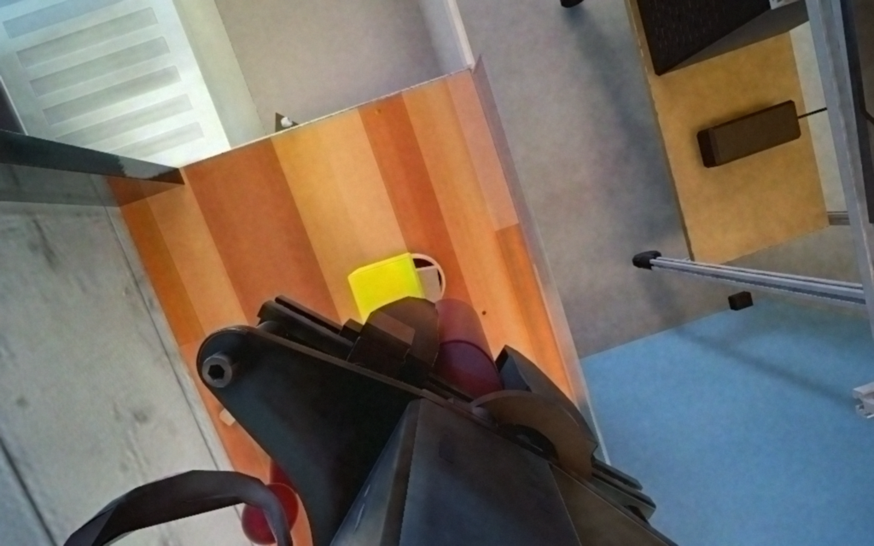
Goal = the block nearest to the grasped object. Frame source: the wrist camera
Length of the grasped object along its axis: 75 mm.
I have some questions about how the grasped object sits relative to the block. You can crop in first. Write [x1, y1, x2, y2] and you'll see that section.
[290, 170, 590, 470]
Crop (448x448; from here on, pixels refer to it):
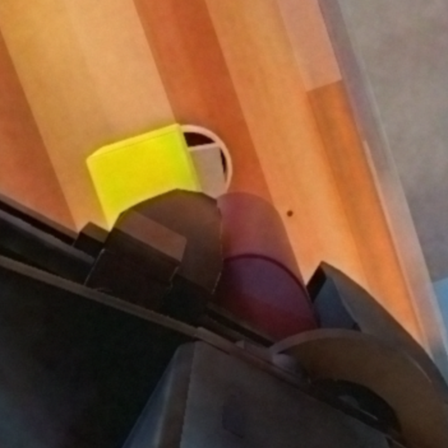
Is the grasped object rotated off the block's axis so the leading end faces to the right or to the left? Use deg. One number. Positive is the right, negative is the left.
4
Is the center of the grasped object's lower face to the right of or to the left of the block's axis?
Right
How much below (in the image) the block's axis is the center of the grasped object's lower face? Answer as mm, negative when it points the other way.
-1.5
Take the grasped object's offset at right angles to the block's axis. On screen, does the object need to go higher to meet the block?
No
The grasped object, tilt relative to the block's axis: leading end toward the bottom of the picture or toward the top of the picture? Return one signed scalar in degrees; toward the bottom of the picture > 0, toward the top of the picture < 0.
-1
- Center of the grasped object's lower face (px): [239, 235]
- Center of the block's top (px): [163, 238]
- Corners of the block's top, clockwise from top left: [83, 158], [178, 128], [238, 315], [148, 344]
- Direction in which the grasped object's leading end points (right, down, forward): [0.02, -0.13, 0.99]
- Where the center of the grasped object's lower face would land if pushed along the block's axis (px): [238, 232]
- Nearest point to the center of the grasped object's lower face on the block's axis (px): [162, 241]
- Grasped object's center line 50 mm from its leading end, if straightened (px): [259, 294]
